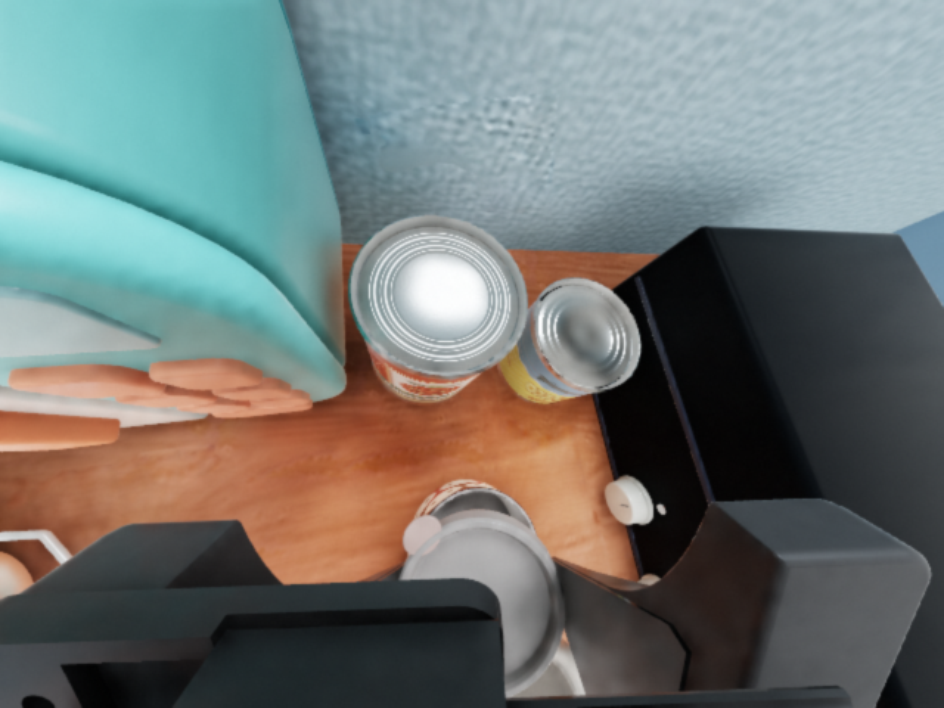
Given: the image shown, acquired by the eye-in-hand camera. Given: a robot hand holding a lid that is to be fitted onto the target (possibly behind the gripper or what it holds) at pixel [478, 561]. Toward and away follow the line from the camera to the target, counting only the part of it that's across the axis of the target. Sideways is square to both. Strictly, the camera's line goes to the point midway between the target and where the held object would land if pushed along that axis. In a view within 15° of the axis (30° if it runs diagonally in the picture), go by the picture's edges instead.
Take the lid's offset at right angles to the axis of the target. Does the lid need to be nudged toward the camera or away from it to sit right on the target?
Toward it
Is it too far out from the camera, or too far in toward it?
Too far out from the camera, 4.6 mm.
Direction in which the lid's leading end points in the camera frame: [0.01, 0.09, 1.00]
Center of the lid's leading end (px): x=479, y=591
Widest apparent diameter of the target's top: 160 px
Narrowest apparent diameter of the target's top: 130 px
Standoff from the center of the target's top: 11.0 mm
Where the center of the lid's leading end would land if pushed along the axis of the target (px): x=473, y=579
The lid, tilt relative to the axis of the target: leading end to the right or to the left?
Right
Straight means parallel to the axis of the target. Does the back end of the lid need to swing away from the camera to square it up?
No
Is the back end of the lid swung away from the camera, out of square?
Yes
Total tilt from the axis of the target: 18°
